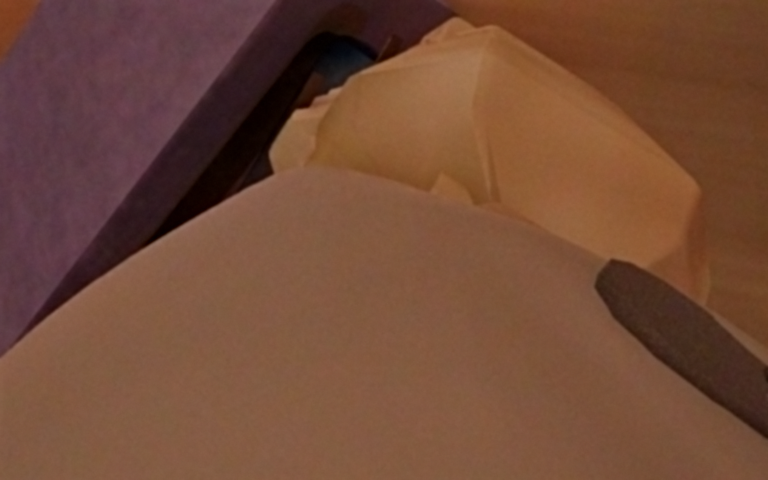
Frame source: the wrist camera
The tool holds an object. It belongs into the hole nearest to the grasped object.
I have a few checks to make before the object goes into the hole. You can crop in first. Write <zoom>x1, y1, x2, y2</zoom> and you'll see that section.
<zoom>30, 0, 480, 450</zoom>
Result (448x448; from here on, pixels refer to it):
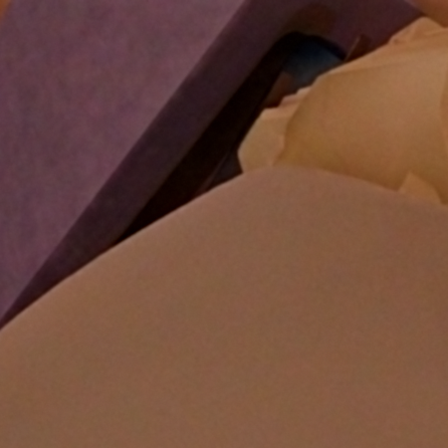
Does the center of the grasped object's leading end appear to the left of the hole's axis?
No
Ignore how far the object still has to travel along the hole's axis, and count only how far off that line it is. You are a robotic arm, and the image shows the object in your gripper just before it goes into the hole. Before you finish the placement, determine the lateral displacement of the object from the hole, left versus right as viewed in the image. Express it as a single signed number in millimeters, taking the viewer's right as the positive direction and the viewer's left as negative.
+3.6 mm
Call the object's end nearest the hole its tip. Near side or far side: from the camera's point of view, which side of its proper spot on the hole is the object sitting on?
Near side
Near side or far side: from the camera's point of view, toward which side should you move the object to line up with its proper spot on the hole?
Far side
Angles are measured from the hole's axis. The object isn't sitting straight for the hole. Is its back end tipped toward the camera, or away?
Toward
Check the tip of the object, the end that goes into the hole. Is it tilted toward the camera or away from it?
Away from it
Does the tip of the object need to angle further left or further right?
Further right
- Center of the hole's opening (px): (195, 169)
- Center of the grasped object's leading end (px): (223, 176)
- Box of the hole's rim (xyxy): [72, 28, 321, 297]
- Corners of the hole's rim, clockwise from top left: (286, 28), (321, 38), (124, 279), (72, 297)
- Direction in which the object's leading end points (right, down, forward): [-0.79, -0.59, 0.18]
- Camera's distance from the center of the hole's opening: 20.1 cm
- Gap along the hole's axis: 8.5 mm
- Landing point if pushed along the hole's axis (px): (199, 151)
